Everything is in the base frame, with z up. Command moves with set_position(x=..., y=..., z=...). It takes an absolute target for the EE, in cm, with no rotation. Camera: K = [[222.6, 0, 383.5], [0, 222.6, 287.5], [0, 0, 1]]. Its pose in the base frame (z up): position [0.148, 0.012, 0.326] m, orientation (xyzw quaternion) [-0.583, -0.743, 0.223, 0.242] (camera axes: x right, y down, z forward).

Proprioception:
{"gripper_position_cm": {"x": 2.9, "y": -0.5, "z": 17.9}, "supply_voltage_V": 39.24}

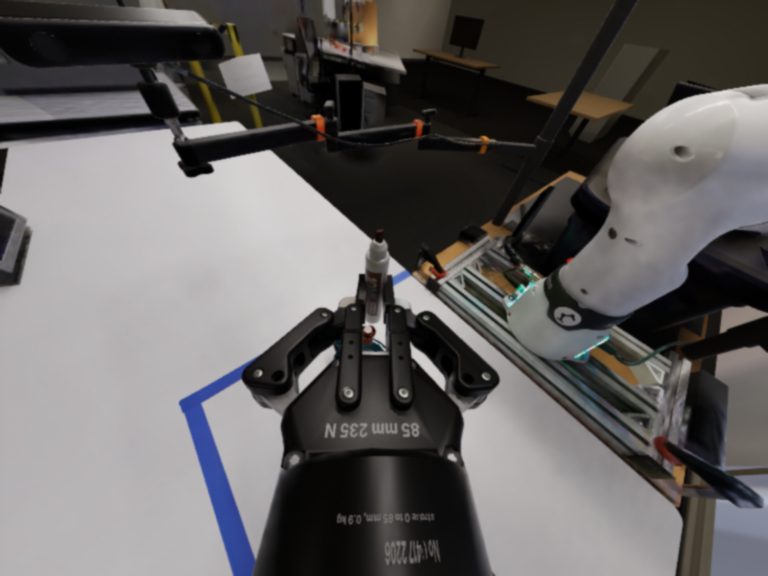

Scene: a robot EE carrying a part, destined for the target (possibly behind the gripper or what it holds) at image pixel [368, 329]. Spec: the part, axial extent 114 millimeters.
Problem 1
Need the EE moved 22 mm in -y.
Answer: set_position(x=2.9, y=-2.7, z=17.9)

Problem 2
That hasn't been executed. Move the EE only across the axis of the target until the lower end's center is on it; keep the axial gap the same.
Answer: set_position(x=3.2, y=-0.8, z=17.9)
